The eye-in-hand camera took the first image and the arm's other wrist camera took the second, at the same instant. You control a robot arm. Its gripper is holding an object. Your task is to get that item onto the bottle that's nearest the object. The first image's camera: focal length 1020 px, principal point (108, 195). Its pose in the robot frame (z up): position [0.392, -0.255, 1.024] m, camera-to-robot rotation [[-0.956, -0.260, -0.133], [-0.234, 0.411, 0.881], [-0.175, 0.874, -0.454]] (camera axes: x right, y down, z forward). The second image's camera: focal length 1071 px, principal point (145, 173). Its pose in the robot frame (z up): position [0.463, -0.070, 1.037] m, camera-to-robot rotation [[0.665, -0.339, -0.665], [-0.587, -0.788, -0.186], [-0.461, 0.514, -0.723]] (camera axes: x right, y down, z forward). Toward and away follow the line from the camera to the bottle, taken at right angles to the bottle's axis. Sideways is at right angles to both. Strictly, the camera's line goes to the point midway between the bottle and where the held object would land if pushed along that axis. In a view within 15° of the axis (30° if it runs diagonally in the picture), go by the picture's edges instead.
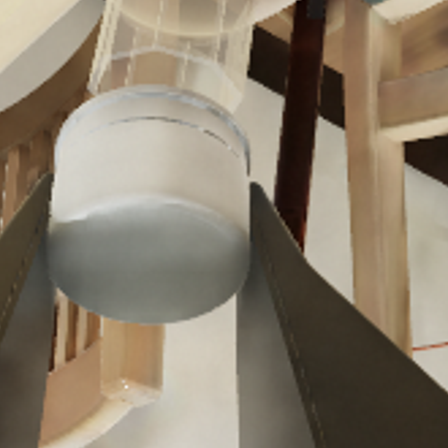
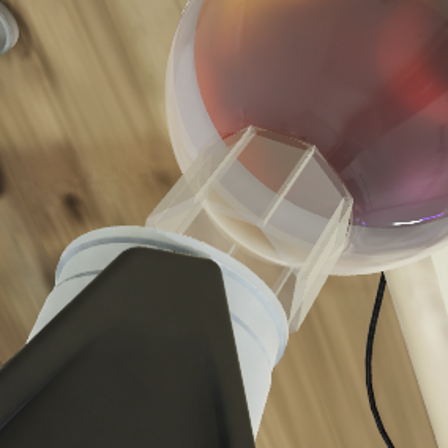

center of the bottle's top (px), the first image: (164, 94)
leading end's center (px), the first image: (152, 156)
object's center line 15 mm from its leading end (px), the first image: (150, 226)
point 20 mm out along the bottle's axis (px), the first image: (145, 200)
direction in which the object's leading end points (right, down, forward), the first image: [0.05, -0.74, 0.67]
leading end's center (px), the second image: (171, 302)
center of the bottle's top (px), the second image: (219, 274)
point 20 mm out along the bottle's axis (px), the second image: (154, 366)
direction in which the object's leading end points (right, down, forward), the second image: [0.32, -0.73, 0.61]
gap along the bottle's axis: 10 mm
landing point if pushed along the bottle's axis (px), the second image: (204, 258)
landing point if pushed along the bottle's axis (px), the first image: (162, 104)

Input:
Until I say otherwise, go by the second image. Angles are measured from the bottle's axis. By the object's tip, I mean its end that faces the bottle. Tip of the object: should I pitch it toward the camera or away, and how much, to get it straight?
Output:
Away, 9.4°

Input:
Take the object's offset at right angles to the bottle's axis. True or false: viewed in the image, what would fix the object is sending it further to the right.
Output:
True

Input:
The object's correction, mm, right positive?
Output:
3 mm

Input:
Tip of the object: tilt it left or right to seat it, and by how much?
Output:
Right by 13.3°

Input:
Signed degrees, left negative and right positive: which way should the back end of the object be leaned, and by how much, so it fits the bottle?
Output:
-13.3°

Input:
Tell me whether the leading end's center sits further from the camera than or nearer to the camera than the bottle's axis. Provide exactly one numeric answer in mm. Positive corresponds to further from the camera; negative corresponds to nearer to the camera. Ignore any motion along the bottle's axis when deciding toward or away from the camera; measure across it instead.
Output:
-1
